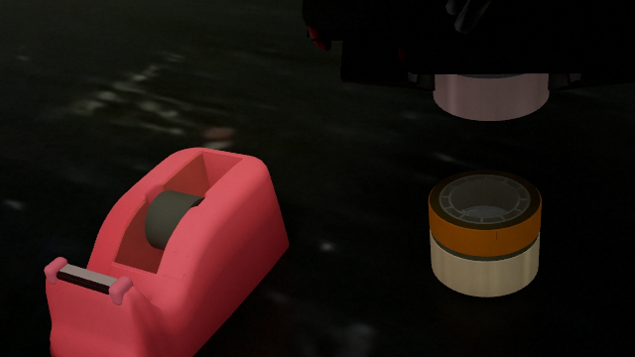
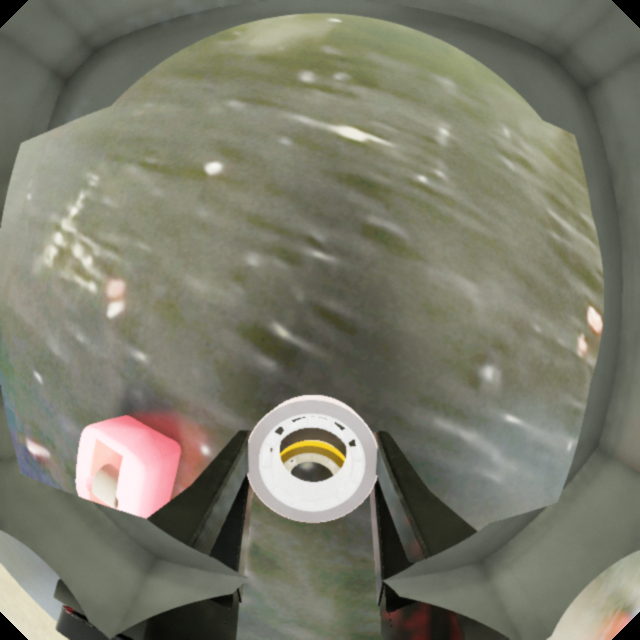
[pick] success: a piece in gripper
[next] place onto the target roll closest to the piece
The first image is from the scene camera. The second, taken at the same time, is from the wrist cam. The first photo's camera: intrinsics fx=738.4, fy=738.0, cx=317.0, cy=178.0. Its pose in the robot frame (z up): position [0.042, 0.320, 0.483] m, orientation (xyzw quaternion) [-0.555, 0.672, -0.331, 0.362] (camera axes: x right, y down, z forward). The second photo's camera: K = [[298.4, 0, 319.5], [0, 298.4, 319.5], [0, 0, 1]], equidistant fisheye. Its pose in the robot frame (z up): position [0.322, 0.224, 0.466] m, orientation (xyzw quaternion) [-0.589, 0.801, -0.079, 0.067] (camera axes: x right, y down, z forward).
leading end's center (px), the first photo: (490, 93)
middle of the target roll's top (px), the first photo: (484, 198)
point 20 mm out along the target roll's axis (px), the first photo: (484, 153)
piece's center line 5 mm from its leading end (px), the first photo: (490, 82)
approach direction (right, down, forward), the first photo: [0.12, 0.85, 0.52]
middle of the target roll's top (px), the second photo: (310, 485)
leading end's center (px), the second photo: (313, 451)
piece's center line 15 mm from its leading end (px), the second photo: (312, 463)
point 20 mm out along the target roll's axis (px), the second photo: (308, 500)
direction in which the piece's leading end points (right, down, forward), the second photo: [0.00, 0.18, 0.98]
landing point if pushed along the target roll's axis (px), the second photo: (315, 436)
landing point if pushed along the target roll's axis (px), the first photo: (490, 163)
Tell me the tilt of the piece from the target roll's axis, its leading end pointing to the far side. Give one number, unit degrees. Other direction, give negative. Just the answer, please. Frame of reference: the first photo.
2
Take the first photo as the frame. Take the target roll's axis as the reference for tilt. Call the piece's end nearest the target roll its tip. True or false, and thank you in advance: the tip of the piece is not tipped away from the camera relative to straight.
False
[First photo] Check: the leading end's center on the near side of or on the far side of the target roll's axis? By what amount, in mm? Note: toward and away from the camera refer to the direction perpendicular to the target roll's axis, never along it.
far side, 26 mm
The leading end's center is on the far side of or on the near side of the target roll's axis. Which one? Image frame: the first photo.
far side
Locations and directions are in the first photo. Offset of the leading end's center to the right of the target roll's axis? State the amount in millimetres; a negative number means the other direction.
2
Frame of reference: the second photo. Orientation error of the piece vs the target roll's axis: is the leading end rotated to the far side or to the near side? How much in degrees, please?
near side, 2 degrees
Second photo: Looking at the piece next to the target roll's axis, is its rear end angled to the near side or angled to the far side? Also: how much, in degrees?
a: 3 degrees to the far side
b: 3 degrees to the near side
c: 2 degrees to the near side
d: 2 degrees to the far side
d
